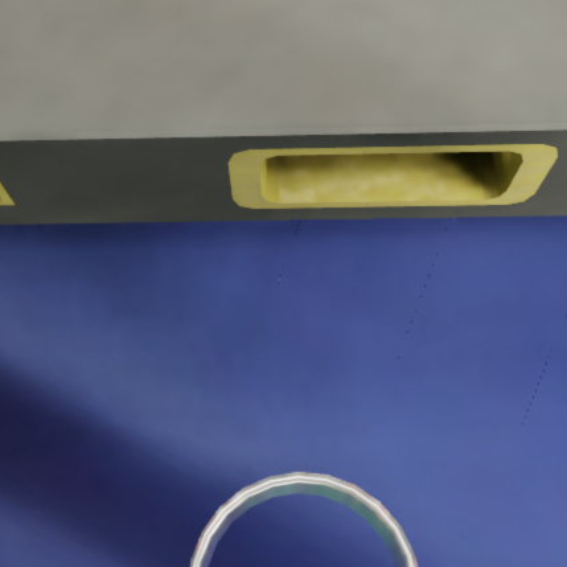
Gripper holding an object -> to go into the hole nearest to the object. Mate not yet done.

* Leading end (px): (297, 476)
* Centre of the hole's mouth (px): (387, 178)
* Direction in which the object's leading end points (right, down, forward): [-0.02, -0.90, 0.44]
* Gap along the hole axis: 30 mm
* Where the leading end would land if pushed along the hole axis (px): (289, 168)
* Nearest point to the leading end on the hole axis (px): (409, 480)

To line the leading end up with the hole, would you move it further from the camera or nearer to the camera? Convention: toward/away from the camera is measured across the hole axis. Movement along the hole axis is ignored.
Further

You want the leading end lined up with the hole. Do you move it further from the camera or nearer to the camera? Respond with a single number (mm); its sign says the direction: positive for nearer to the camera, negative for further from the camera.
-4

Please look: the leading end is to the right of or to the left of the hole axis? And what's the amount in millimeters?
Left, 10 mm

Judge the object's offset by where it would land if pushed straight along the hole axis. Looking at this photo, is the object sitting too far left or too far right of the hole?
It's sitting too far left.
